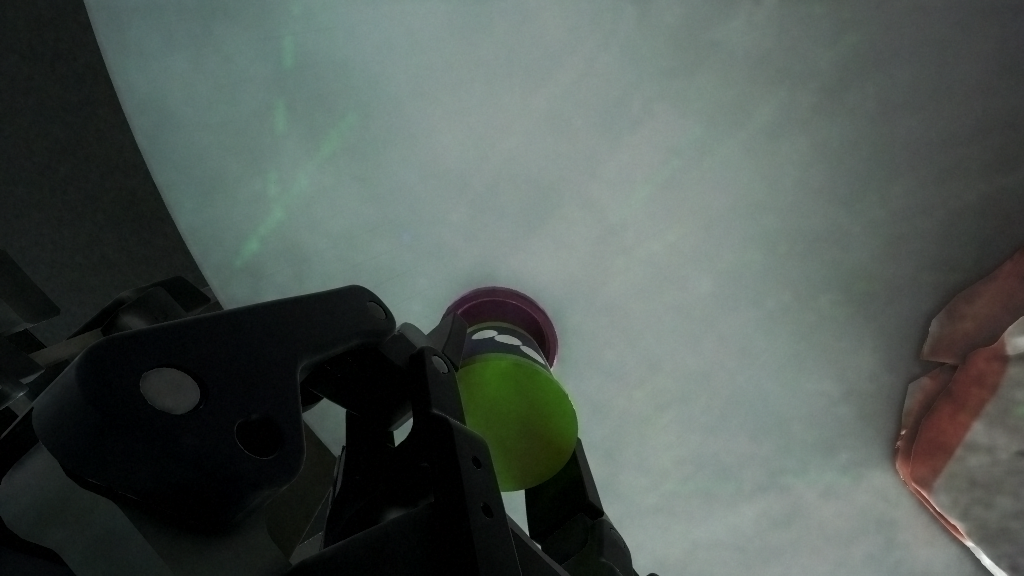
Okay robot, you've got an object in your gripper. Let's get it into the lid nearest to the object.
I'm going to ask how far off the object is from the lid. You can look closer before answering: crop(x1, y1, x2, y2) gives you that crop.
crop(380, 260, 580, 460)
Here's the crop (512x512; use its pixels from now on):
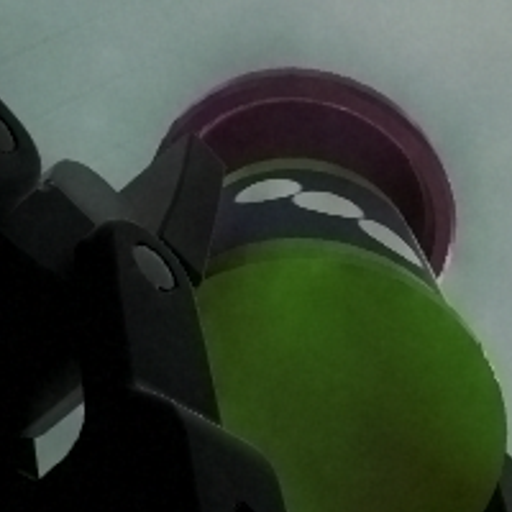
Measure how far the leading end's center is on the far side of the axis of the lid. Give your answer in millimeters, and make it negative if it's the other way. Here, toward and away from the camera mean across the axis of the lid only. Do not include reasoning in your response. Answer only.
4.5
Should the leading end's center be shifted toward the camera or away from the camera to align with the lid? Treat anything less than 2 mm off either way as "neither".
Toward
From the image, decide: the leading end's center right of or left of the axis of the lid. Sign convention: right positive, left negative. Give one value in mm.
0.9
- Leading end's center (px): (298, 261)
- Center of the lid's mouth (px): (299, 222)
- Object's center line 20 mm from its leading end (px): (296, 322)
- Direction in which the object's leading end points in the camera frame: [-0.02, -0.27, 0.96]
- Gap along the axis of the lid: 4.9 mm
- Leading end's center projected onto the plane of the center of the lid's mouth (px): (300, 248)
